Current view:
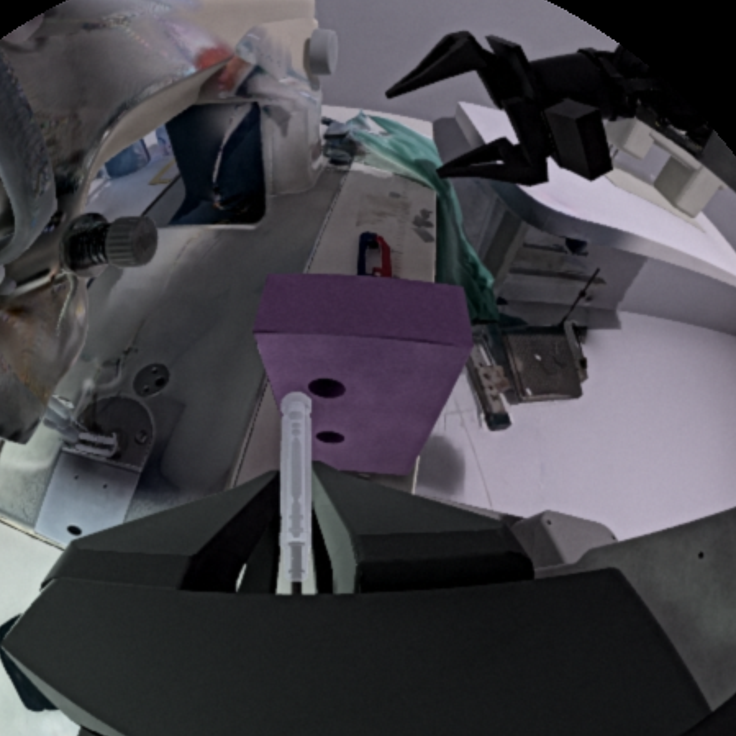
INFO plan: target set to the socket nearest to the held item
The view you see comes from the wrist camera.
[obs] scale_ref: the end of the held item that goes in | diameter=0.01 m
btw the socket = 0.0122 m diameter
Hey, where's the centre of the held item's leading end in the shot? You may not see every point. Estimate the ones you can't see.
[296, 397]
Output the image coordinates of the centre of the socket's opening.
[326, 388]
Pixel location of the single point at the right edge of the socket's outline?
[345, 391]
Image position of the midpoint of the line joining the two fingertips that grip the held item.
[295, 484]
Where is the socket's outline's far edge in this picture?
[325, 397]
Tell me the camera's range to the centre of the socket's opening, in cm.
12.2 cm
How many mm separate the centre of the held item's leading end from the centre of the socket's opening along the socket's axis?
1.7 mm
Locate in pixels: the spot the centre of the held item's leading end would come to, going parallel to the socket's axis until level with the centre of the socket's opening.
[297, 393]
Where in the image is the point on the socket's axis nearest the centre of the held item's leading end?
[326, 393]
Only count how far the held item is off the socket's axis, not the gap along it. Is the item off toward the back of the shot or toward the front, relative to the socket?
Toward the back
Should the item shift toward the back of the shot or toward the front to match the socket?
Toward the front
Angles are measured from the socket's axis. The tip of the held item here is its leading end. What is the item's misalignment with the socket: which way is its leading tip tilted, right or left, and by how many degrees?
Left, 7 degrees
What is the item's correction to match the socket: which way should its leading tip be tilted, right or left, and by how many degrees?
Right, 7 degrees
